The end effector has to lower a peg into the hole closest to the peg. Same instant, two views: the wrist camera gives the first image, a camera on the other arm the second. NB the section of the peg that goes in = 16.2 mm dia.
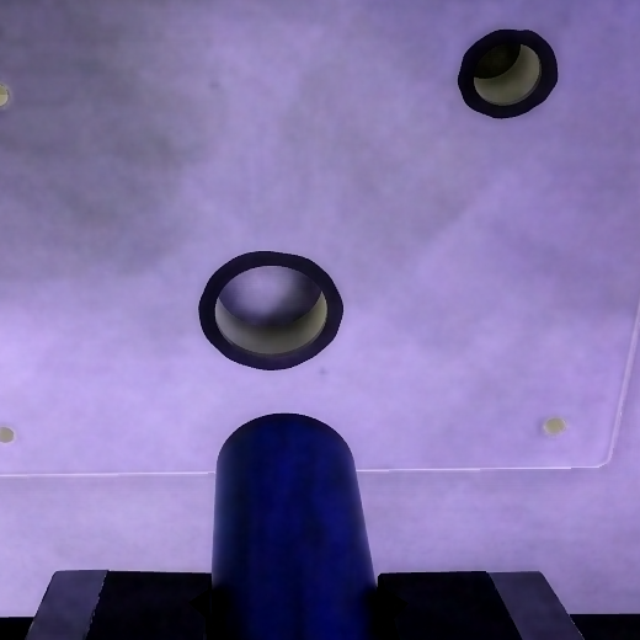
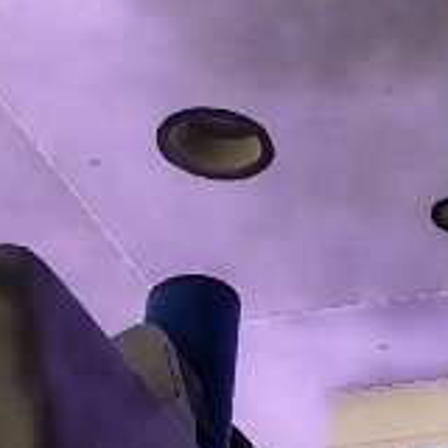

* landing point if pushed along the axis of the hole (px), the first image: (273, 296)
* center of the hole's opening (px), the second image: (215, 145)
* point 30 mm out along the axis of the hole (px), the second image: (183, 279)
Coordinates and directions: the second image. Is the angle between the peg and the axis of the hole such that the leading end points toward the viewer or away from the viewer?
away
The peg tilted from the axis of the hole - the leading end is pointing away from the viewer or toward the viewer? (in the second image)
away
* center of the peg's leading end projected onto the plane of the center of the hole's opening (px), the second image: (230, 144)
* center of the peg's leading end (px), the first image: (285, 469)
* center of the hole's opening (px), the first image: (271, 312)
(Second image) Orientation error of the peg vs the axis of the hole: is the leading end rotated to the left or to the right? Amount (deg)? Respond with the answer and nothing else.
6° left
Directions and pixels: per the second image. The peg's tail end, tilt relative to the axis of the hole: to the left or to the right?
right
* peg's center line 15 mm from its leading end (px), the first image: (290, 564)
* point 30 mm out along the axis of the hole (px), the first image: (280, 457)
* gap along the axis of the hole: 34.9 mm
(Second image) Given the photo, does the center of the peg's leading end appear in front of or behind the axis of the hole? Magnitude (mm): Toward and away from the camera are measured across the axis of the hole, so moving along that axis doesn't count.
1.3 mm in front
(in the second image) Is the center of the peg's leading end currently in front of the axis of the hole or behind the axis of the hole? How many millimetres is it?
1.3 mm in front
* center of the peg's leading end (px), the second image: (194, 301)
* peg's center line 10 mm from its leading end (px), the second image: (189, 348)
